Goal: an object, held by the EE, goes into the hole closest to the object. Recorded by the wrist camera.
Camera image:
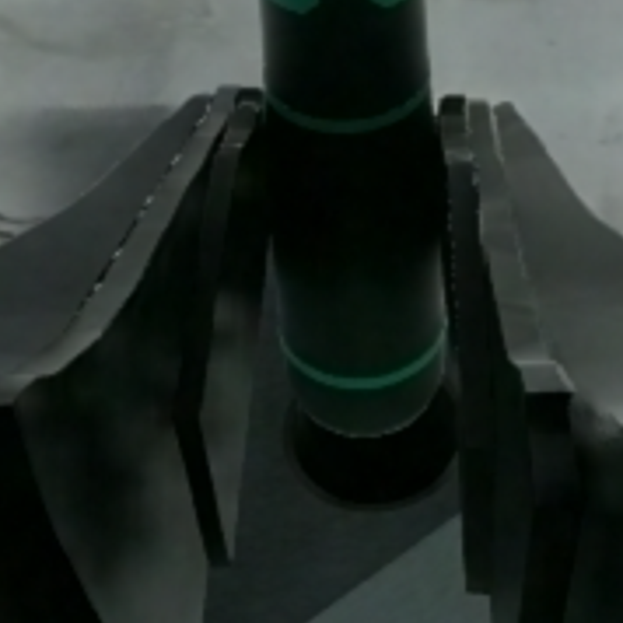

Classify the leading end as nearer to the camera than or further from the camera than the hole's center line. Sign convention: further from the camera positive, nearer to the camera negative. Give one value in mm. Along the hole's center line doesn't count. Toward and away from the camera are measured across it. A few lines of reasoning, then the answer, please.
Leading end at (366, 382), hole at (375, 428)
Gap along the axis ≈ 6.5 mm
Pushed straight in, it lands at (369, 415)
Its miss has a component of 14.0 px further from the camera
Scale that way ≈ 7.03 px/mm
Offset = 14.0 / 7.03 = 2.0 mm
=> +2.0
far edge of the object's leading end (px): (362, 326)
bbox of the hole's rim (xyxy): [291, 359, 460, 503]
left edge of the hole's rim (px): (291, 436)
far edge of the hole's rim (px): (370, 359)
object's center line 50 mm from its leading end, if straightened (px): (343, 64)
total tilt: 1 degree
